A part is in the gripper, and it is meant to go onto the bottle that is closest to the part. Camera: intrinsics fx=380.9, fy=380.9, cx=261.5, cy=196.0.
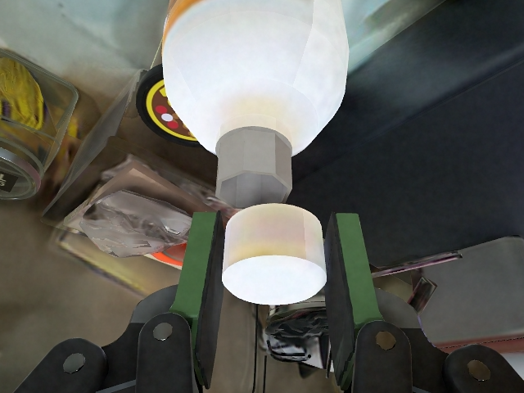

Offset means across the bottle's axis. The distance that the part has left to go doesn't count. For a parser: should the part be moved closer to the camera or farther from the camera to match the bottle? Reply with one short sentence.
It should be moved closer to the camera.
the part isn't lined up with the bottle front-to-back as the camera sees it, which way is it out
back, away from the camera
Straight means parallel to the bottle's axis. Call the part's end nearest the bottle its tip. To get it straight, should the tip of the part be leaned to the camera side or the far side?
Lean it 6° to the camera side.
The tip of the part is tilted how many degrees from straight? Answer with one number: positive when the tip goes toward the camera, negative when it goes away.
-6°
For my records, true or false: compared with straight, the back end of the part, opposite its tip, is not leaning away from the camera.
True
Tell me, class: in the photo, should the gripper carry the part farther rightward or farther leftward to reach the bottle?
It should carry it farther leftward.
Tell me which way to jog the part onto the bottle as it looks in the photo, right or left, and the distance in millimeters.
Left, 7.4 millimeters
